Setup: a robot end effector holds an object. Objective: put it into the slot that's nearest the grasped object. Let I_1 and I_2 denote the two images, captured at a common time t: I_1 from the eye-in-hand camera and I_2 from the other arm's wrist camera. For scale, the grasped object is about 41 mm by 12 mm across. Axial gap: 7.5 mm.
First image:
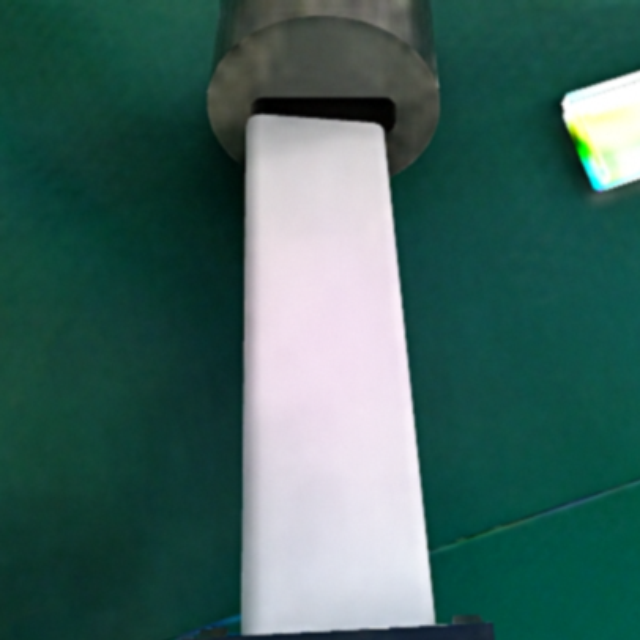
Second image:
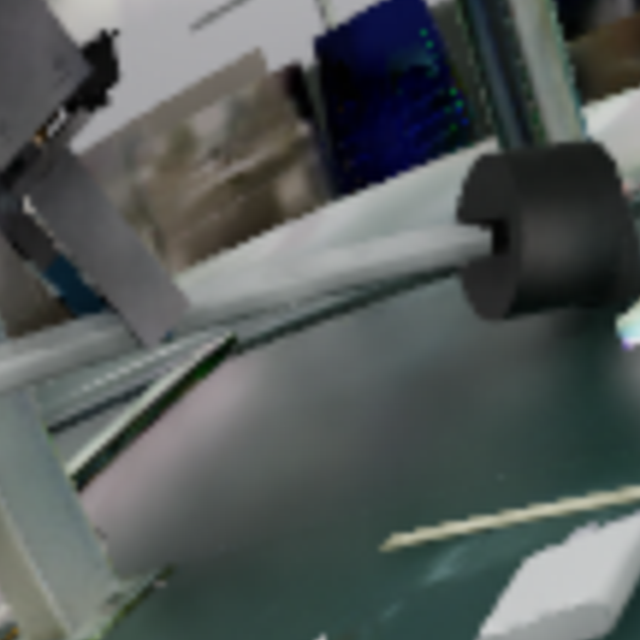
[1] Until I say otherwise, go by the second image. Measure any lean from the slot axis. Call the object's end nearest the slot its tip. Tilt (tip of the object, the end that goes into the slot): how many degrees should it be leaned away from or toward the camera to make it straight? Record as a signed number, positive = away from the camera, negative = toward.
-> -3.1°
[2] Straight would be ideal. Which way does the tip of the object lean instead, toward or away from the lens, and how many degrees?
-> Away from the lens, 3.1°
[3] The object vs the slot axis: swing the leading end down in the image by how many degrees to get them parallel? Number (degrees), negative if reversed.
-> 1.4
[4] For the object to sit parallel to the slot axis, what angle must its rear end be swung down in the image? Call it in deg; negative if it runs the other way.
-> -1.4
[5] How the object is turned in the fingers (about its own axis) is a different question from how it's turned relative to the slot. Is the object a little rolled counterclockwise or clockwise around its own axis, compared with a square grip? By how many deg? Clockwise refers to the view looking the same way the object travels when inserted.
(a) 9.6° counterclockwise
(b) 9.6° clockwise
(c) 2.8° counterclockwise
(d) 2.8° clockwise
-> b
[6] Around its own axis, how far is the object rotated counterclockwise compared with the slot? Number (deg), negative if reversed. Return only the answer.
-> -9.2
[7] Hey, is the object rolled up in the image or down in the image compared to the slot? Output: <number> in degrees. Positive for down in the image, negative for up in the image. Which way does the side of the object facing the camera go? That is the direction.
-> 9.2
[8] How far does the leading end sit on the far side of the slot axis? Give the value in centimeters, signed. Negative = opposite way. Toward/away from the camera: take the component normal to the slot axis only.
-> 0.24
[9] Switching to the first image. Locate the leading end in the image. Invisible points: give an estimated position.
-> [315, 133]
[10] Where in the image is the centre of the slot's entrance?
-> [323, 116]
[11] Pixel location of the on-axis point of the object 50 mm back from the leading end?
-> [322, 271]
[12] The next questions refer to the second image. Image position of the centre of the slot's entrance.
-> [486, 238]
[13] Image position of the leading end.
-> [469, 240]
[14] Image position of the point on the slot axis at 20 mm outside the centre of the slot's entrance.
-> [446, 245]
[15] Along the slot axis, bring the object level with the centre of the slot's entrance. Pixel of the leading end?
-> [484, 237]
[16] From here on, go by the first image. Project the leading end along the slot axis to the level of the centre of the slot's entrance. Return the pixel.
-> [315, 115]
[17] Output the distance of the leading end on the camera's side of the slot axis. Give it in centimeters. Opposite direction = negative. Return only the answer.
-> 0.03
